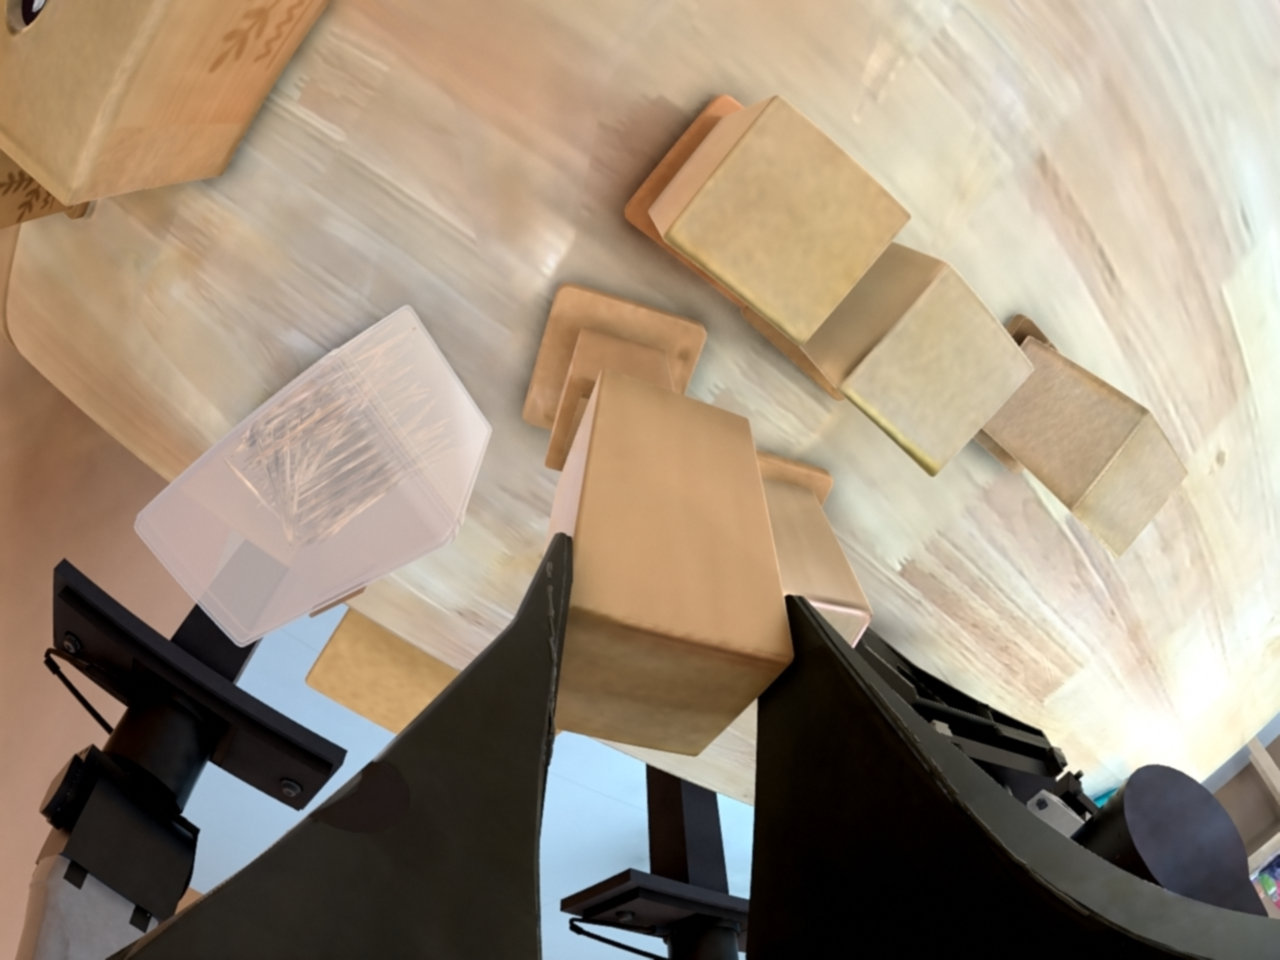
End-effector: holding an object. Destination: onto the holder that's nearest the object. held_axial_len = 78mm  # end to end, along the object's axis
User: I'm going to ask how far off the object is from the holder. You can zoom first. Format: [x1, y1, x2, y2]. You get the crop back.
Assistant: [380, 350, 840, 810]
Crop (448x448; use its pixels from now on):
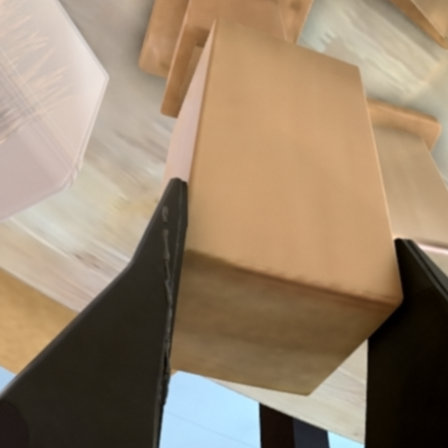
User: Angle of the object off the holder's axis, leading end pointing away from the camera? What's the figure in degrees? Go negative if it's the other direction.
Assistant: -8.7
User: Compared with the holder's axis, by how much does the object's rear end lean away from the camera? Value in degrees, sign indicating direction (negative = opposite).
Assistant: +8.7
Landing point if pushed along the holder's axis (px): (261, 91)
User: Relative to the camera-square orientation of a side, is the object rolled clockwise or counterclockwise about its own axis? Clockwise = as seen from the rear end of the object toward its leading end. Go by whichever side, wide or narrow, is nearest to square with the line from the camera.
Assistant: Clockwise
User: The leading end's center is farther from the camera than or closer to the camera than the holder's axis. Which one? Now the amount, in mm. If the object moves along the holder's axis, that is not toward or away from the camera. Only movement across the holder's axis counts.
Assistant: 2.5 mm farther
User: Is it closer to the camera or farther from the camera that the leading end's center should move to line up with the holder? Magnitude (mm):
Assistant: 2.5 mm closer
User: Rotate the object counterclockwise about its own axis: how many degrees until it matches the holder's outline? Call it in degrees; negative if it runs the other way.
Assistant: +2.6
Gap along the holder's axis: 6.3 mm
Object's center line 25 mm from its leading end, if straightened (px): (266, 146)
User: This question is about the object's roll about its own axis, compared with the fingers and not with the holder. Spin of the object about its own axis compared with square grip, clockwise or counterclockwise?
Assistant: Clockwise
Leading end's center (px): (262, 101)
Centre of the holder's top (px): (223, 84)
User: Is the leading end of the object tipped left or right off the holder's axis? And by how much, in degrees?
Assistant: 3.1° right
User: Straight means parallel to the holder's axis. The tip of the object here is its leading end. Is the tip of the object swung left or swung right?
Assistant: It's swung right.
